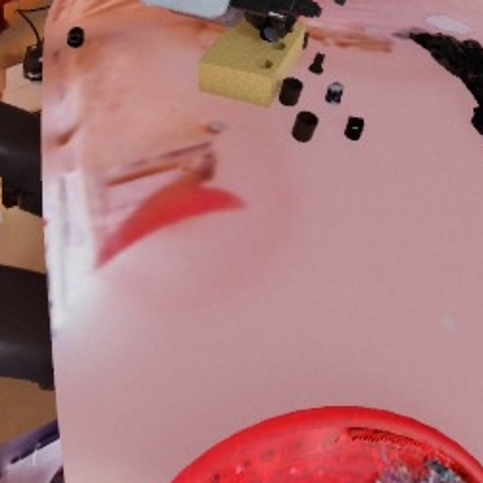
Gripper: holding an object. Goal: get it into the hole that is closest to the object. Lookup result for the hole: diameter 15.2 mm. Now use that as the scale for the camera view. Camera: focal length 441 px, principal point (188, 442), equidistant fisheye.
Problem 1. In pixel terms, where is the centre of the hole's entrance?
(275, 45)
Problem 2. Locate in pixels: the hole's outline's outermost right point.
(286, 46)
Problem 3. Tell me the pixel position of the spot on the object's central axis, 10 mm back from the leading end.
(271, 29)
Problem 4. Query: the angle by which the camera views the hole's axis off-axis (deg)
58°
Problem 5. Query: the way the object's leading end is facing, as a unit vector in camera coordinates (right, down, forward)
[-0.11, 0.19, 0.98]
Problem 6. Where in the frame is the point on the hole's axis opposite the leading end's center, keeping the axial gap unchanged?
(276, 38)
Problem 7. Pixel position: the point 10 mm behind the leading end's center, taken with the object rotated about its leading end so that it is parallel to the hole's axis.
(269, 29)
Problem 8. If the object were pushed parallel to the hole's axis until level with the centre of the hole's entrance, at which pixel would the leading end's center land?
(268, 46)
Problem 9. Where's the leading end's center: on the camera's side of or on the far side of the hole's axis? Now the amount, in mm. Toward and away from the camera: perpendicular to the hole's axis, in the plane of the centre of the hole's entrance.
Unclear from this view: probably between 13.0 mm to the camera's side and 0.0 mm. I'd look again from closer, or from another side.
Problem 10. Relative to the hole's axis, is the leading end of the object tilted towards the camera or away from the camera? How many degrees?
Hard to tell from this view: probably between 32° towards and 1° towards. A closer look or another angle would help.
